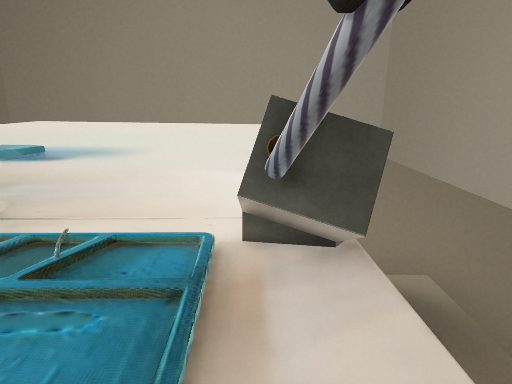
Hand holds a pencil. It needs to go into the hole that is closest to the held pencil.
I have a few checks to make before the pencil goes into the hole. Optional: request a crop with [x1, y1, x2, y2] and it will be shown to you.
[200, 90, 340, 230]
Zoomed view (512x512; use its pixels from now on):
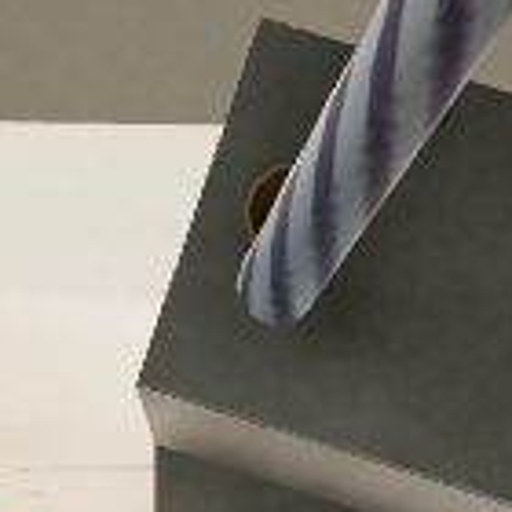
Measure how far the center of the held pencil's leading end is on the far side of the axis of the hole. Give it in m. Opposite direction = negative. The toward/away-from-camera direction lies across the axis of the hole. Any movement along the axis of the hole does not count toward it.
-0.0089
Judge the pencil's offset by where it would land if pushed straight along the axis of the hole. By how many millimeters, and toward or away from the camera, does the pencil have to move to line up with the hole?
8.9 mm away from the camera.
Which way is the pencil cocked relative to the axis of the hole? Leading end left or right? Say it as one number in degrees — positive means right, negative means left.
-8.7
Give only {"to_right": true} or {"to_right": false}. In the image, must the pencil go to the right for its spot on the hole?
{"to_right": true}
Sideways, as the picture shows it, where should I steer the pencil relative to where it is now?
Further right
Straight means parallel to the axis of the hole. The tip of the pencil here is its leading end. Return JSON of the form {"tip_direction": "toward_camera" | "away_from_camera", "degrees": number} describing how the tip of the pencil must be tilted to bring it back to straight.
{"tip_direction": "away_from_camera", "degrees": 12.0}
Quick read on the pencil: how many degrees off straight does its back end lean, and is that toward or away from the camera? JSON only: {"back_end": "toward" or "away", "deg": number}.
{"back_end": "away", "deg": 12.0}
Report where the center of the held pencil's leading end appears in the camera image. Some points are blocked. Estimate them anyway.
(274, 289)
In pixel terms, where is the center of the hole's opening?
(299, 213)
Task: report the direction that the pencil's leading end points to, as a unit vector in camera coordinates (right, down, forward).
[-0.19, 0.34, 0.92]
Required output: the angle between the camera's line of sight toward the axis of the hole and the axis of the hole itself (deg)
18.0°
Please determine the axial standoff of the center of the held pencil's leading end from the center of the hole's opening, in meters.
0.0028 m
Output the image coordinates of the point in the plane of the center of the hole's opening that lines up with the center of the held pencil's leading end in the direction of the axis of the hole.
(272, 296)
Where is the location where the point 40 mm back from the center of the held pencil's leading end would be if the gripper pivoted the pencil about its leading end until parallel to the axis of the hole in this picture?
(305, 138)
